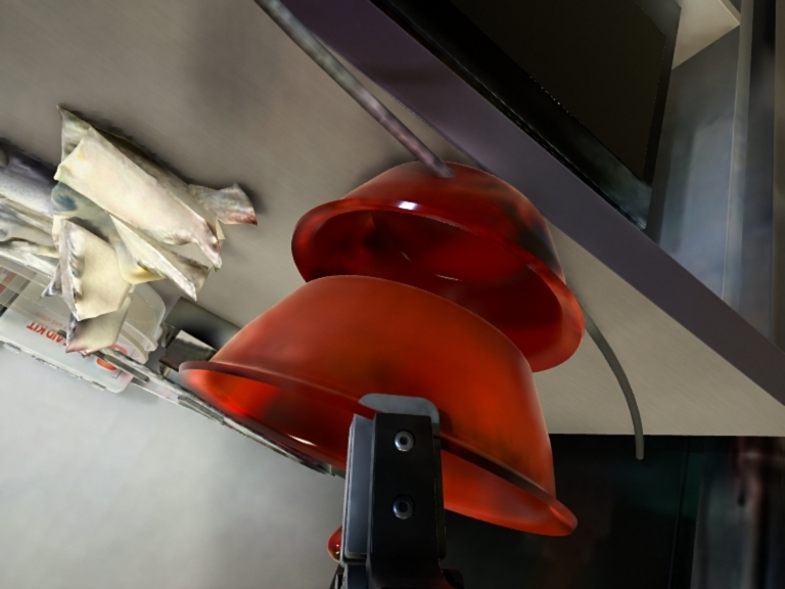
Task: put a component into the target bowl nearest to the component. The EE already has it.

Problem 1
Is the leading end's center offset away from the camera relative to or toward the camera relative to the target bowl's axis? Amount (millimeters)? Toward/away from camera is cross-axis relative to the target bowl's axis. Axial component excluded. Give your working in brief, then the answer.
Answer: Leading end at [410, 339], target bowl at [425, 305]
Gap along the axis ≈ 32.1 mm
Pushed straight in, it lands at [433, 280]
Its miss has a component of 25.8 px toward the camera
Scale that way ≈ 0.92 px/mm
Offset = 25.8 / 0.92 = 28.0 mm
So: Toward, 28.0 mm
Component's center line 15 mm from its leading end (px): [399, 369]
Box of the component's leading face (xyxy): [305, 272, 526, 389]
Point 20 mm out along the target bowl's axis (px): [413, 338]
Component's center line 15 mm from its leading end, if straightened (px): [399, 369]
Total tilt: 1°
